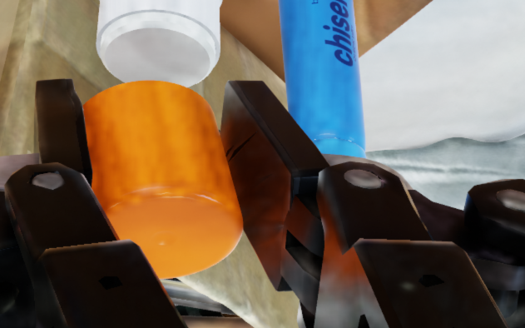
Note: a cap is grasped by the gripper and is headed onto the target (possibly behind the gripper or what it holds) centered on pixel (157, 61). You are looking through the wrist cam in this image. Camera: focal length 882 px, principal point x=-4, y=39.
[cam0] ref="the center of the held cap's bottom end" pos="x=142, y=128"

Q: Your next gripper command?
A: Swing the cap's tail end 10° to the left and 8° away from the viewer, pivoting on its leading end. Move the cap 2 mm to the right and 2 mm toward the viewer. Then slide it straight on.
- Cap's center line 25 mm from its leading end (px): x=160, y=238
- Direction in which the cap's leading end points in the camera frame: [0.00, -0.67, 0.74]
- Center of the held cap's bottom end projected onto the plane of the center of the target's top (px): x=146, y=67
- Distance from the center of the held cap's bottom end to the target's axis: 3 mm
